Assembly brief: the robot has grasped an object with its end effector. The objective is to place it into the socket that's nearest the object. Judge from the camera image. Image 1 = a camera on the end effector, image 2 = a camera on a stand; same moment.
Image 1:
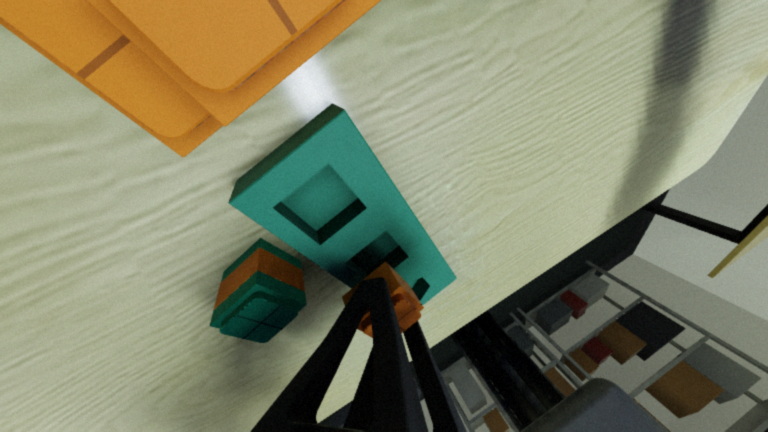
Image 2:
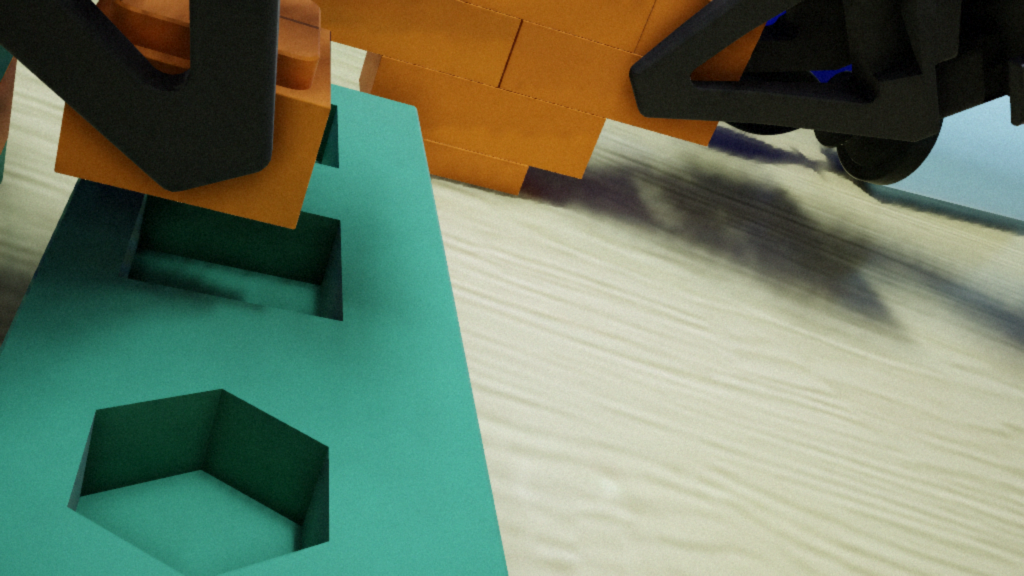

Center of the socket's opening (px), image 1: (378, 260)
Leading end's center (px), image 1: (377, 290)
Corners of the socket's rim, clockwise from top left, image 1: (343, 263), (386, 230), (408, 256), (372, 285)
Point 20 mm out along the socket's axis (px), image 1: (390, 282)
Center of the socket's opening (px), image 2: (241, 245)
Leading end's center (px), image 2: (191, 152)
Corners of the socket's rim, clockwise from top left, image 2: (150, 176), (340, 220), (343, 321), (117, 276)
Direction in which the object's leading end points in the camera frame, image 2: [-0.35, 0.81, 0.46]
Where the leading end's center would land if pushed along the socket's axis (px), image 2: (173, 242)
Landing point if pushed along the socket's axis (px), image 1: (369, 272)

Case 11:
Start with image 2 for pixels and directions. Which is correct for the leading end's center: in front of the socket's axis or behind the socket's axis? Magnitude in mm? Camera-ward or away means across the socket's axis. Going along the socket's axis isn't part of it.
3.8 mm in front

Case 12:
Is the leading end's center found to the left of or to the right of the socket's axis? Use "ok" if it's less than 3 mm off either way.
Left

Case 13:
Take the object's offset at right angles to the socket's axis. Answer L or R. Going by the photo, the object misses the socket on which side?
L

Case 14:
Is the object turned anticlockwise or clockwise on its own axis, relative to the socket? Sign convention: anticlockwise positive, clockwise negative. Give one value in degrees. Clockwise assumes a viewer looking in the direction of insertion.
0

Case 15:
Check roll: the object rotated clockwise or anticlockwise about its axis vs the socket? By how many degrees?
0°

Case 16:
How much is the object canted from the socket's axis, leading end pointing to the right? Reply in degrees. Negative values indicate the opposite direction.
-1

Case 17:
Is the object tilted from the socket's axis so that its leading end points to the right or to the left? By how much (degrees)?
1° left

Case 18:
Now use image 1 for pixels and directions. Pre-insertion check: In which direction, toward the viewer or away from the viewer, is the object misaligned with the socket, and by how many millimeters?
Away from the viewer, 6.0 mm

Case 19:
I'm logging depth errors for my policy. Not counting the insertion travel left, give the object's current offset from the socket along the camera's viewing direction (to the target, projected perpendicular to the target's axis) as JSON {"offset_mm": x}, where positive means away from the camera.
{"offset_mm": 6.0}
